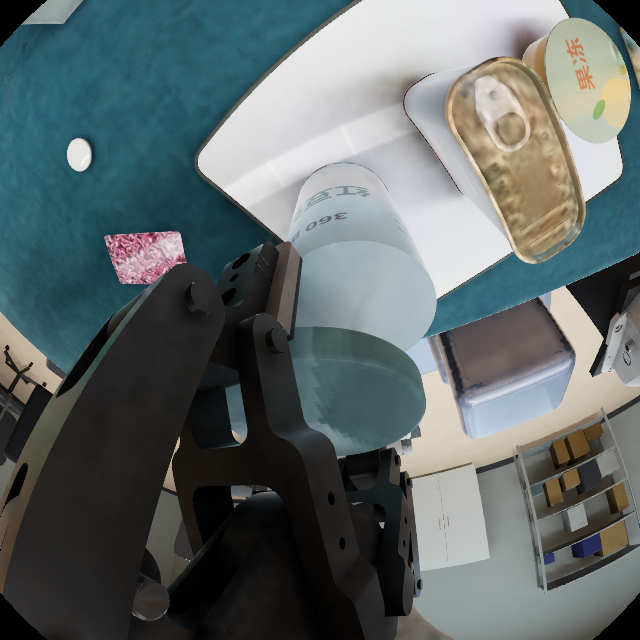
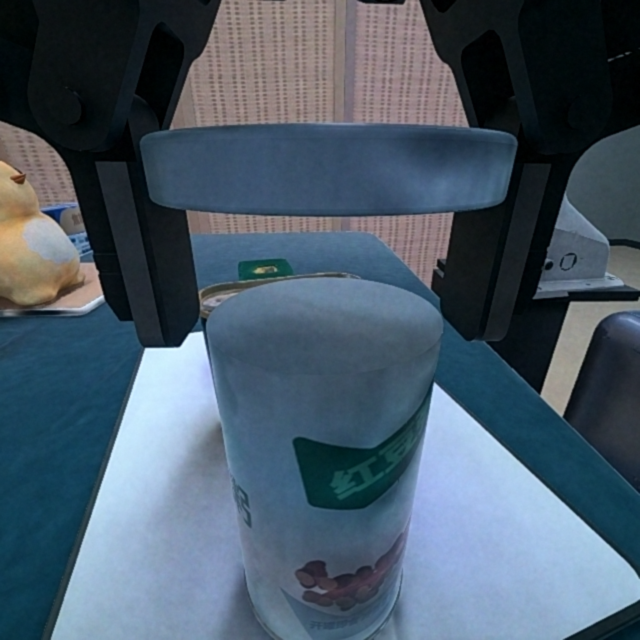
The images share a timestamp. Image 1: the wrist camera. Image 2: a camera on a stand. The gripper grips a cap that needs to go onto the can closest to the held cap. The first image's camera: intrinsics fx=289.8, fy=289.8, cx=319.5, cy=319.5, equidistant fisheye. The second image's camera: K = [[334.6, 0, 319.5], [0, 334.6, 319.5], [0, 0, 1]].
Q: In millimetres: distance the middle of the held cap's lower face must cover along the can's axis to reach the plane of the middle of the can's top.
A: 32.2 mm
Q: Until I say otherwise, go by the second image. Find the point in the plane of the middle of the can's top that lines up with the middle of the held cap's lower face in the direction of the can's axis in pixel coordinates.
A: x=326, y=333
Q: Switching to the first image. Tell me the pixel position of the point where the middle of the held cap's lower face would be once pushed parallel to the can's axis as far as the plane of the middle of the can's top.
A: x=322, y=327
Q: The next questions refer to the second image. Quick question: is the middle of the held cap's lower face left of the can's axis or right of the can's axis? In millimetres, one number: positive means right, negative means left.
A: 0.7
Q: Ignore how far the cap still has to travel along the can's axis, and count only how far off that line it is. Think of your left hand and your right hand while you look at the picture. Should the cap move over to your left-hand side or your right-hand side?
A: It should move over to the left-hand side.
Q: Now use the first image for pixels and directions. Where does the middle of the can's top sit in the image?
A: x=354, y=315
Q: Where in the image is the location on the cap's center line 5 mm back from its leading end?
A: x=319, y=409
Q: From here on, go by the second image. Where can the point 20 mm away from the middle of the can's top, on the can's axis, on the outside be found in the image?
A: x=323, y=240
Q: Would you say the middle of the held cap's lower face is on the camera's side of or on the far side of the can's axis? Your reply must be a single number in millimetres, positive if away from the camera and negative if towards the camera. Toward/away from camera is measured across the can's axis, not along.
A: -14.2
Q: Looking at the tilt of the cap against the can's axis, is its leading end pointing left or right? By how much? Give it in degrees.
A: 1° left
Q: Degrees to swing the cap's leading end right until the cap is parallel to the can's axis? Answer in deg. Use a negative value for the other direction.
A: 1
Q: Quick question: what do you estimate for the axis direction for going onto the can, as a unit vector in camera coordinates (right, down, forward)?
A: [0.01, 0.91, 0.41]
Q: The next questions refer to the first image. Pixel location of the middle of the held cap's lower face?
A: x=319, y=396
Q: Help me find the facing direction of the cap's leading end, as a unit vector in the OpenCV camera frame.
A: [0.03, -0.69, 0.72]
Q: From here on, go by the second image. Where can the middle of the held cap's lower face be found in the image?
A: x=326, y=195
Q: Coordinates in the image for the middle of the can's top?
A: x=324, y=311
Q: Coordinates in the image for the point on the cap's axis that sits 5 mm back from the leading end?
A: x=326, y=168
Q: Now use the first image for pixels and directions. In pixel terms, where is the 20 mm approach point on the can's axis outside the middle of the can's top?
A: x=358, y=355
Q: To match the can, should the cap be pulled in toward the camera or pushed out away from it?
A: Pulled in
